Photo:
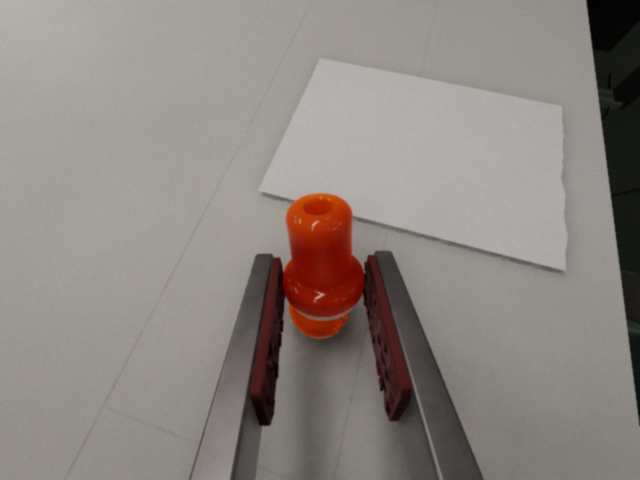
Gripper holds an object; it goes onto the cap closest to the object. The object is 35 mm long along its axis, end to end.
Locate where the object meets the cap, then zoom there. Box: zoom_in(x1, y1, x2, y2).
zoom_in(210, 190, 400, 380)
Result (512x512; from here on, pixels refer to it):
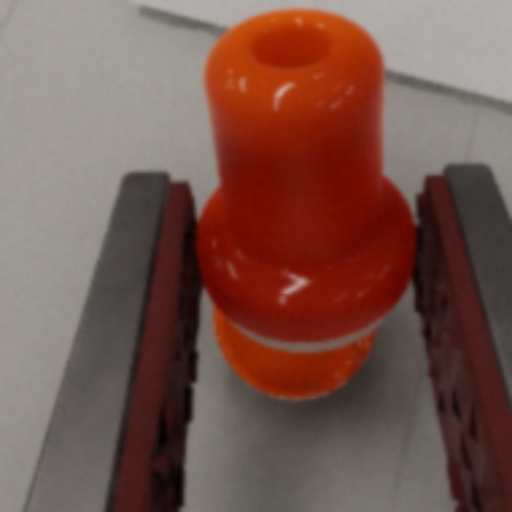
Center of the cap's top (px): [295, 310]
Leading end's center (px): [308, 282]
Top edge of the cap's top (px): [295, 228]
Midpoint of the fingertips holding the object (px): [307, 226]
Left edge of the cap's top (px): [212, 310]
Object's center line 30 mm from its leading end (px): [295, 88]
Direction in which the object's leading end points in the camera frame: [0.06, 0.77, 0.63]
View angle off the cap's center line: 8 degrees
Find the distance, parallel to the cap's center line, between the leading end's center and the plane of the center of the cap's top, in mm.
Unclear from nearly end-on: about 17 to 29 mm. A look from the side would settle it.
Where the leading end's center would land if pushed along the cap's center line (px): [308, 307]
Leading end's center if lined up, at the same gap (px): [293, 285]
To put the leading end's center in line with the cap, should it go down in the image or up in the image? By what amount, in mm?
0 mm
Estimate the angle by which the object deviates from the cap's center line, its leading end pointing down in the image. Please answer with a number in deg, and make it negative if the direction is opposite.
+29
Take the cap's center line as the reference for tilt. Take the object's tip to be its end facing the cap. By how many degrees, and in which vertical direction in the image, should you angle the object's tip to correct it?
29° up
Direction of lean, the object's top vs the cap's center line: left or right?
Left
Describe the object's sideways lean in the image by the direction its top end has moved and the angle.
Left, 3°
